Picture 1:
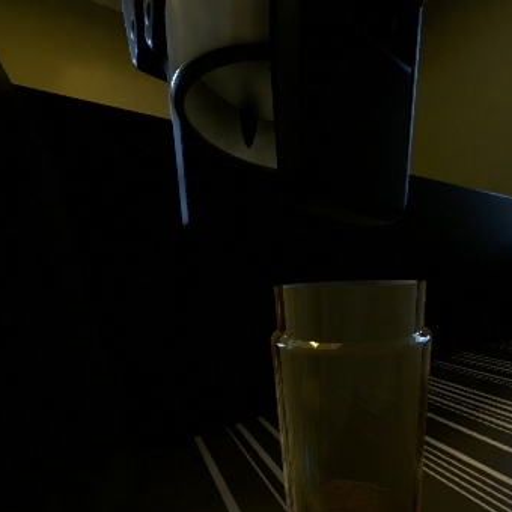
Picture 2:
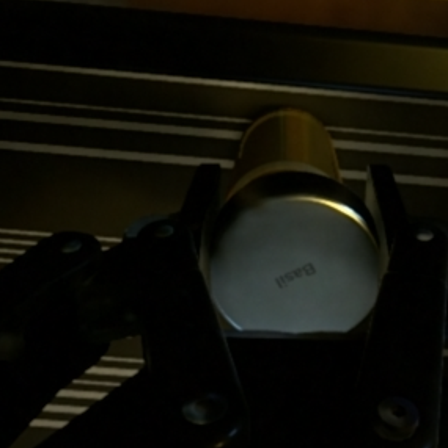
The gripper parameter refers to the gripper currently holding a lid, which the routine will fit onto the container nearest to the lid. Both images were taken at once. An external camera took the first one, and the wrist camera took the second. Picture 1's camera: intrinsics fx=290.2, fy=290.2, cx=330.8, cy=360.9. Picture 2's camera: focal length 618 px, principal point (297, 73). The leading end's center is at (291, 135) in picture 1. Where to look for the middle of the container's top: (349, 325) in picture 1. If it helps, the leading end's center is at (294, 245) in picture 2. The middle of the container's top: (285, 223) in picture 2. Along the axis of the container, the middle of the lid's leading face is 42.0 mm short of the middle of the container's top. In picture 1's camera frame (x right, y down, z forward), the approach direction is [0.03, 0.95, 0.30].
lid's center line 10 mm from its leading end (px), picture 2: (295, 267)
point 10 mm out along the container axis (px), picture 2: (285, 237)
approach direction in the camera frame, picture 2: [-0.02, -0.20, 0.98]
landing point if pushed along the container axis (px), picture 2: (292, 185)
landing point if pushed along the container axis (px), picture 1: (304, 332)

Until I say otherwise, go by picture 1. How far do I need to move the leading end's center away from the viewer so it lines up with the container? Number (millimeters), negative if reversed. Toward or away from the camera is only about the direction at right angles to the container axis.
6.9

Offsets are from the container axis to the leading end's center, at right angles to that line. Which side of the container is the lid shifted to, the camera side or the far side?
The camera side, 6.9 mm.

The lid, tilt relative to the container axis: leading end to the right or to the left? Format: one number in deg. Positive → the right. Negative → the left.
-4

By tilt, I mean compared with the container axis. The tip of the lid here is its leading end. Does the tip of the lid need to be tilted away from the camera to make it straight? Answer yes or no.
yes

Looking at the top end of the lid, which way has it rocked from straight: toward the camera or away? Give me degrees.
Away from the camera, 4°

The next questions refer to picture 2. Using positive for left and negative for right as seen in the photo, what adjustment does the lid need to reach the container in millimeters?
+2.6 mm
